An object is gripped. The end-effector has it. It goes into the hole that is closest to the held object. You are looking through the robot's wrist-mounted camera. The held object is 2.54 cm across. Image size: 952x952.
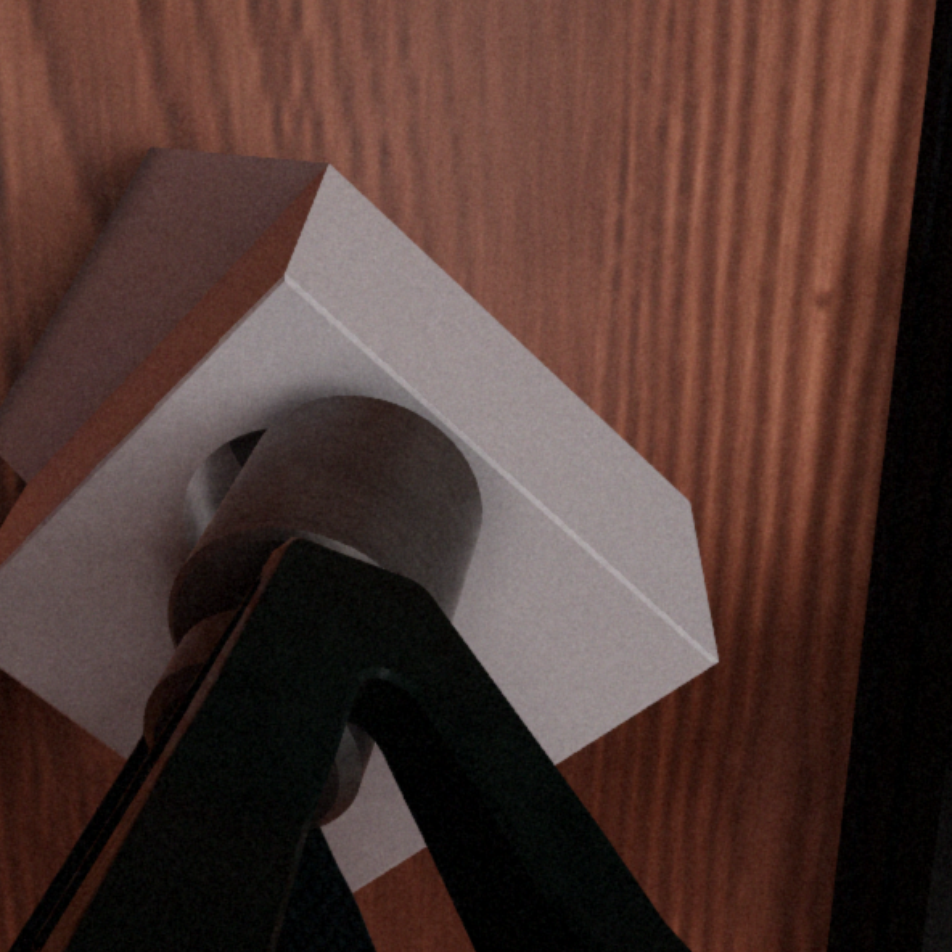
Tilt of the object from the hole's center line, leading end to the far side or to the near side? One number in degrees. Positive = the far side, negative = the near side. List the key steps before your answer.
If it were straight, the object would be seen about 33° from end-on
It's seen about 36° from end-on
Its rear end leans 36 - 33 = 3° to the far side, so its leading end points to the near side
Answer: -3

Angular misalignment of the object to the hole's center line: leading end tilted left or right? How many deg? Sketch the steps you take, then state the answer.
Leading end at [364, 498]
10 mm back along its center line: [340, 550]
If it were straight, that would be at [353, 551]
The difference has a component of 12.7 px left
At about 9.97 px/mm, that's 12.7 / 9.97 = 1.3 mm
Its rear end leans asin(1.3 / 10) = 7° that way, so its leading end points right
Answer: Right, 7 degrees

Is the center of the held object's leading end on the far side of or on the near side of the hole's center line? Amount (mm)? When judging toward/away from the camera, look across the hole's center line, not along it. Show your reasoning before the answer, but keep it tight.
Leading end at [364, 498], hole at [297, 529]
Gap along the axis ≈ 5.8 mm
Pushed straight in, it lands at [370, 470]
Its miss has a component of 74.5 px to the near side
Scale that way ≈ 7.45 px/mm
Offset = 74.5 / 7.45 = 10.0 mm
Answer: Near side, 10.0 mm
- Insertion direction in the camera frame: [0.15, -0.55, 0.82]
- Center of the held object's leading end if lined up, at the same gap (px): [289, 558]
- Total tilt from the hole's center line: 8 degrees
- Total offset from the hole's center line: 11.9 mm
